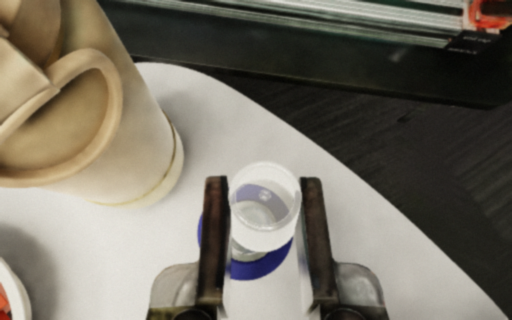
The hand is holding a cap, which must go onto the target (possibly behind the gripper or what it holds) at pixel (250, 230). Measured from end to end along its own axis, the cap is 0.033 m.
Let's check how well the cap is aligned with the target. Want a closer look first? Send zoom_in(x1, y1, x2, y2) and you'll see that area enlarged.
zoom_in(200, 140, 340, 280)
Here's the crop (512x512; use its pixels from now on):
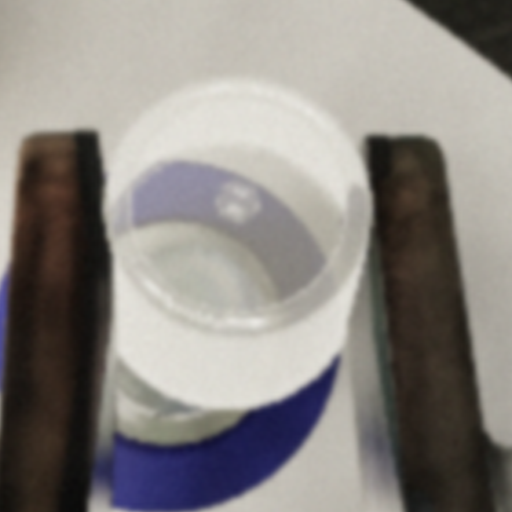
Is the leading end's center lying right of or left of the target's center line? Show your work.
Leading end at [226, 271], target at [183, 329]
Gap along the axis ≈ 3.1 mm
Pushed straight on, it lands at [224, 273]
Its miss has a component of 41.5 px right
Scale that way ≈ 9.6 px/mm
Offset = 41.5 / 9.6 = 4.3 mm
=> right
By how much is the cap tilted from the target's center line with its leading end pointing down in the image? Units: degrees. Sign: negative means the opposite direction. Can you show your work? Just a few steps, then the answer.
Leading end at [226, 271]
30 mm back along its center line: [236, 208]
If it were straight, that would be at [257, 250]
The difference has a component of 42.4 px up in the image
At about 12.68 px/mm, that's 42.4 / 12.68 = 3.3 mm
Its tail end leans asin(3.3 / 30) = 6° that way, so its leading end points down in the image
=> 6
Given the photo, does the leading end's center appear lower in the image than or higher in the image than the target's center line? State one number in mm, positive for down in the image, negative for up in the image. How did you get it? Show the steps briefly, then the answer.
Leading end at [226, 271], target at [183, 329]
Gap along the axis ≈ 3.1 mm
Pushed straight on, it lands at [224, 273]
Its miss has a component of 57.0 px up in the image
Scale that way ≈ 9.77 px/mm
Offset = 57.0 / 9.77 = 5.8 mm
=> -5.8
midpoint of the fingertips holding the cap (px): [231, 181]
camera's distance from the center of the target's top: 13.3 cm
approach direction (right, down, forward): [-0.06, 0.21, 0.98]
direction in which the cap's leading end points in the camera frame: [-0.01, 0.32, 0.95]
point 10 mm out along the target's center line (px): [187, 329]
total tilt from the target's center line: 7 deg
